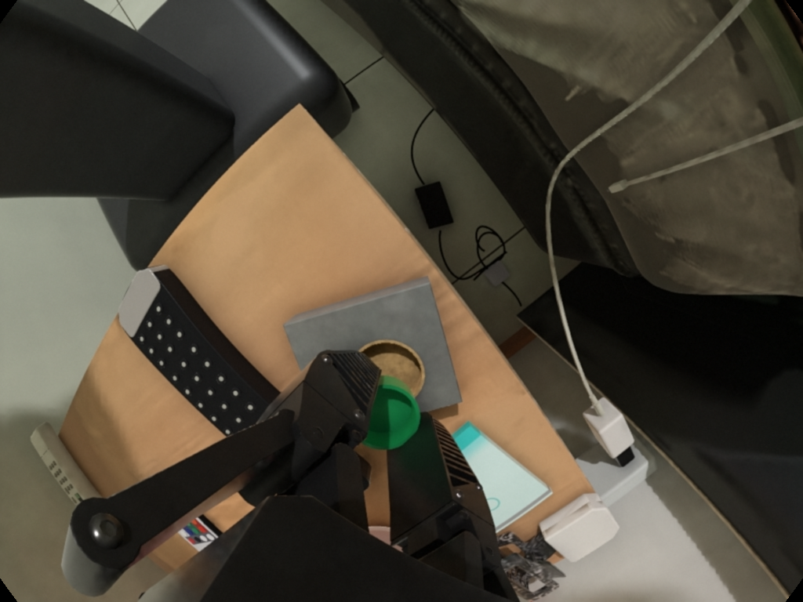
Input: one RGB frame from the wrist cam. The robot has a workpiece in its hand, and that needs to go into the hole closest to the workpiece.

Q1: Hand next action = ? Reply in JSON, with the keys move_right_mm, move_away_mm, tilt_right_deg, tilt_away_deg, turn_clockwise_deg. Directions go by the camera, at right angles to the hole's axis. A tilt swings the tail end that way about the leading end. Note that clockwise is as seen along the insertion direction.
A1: {"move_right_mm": 0.0, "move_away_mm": -12.2, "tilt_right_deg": -7, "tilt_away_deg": 9, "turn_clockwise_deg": 0}
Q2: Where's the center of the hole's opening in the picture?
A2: (386, 375)
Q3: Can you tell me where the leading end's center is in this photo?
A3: (382, 405)
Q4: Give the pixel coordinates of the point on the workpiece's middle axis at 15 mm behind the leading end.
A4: (384, 418)
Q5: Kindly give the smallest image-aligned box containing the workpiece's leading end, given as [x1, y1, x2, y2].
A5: [349, 374, 414, 434]
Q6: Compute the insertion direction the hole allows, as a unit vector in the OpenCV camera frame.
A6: [0.03, -0.21, 0.98]
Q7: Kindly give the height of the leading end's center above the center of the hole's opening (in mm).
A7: 7 mm
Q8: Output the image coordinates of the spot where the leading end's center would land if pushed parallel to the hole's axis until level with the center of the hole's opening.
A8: (383, 397)
